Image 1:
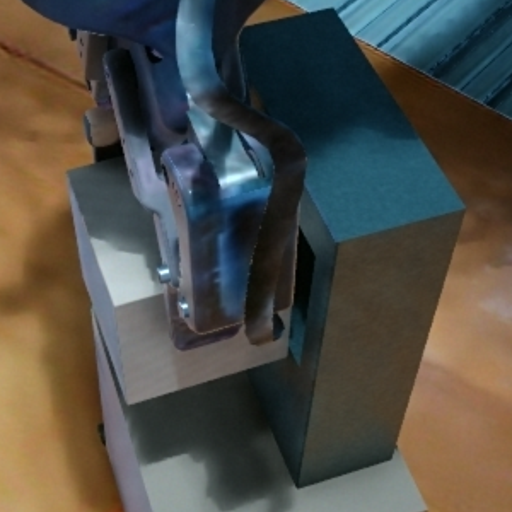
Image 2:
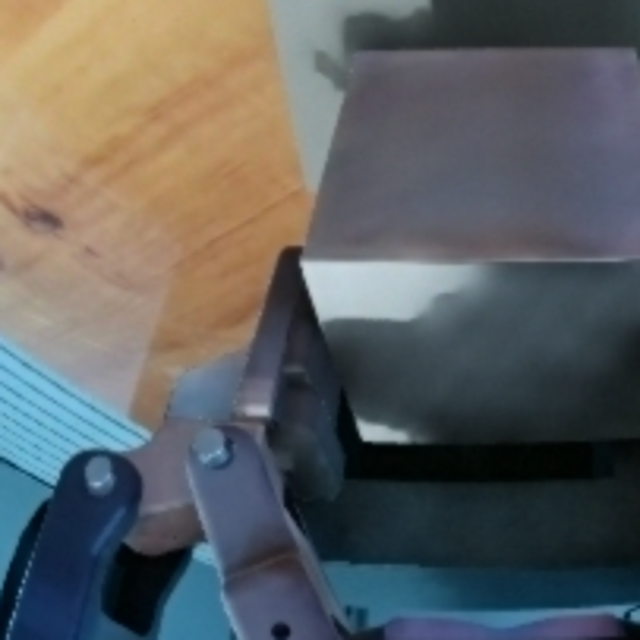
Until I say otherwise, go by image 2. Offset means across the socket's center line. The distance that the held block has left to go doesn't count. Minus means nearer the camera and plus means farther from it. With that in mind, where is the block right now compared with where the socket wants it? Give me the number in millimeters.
+6.3 mm
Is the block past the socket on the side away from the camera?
Yes
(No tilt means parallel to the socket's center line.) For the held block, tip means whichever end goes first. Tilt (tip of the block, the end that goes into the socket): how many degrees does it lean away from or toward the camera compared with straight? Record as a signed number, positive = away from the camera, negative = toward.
-1.7°
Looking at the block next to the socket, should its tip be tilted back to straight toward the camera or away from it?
Its tip should be tilted back away from the camera.
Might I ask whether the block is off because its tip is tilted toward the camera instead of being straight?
Yes
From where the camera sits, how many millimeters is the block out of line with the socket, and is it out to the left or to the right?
7.6 mm, to the right
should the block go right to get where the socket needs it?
no
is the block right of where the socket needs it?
yes
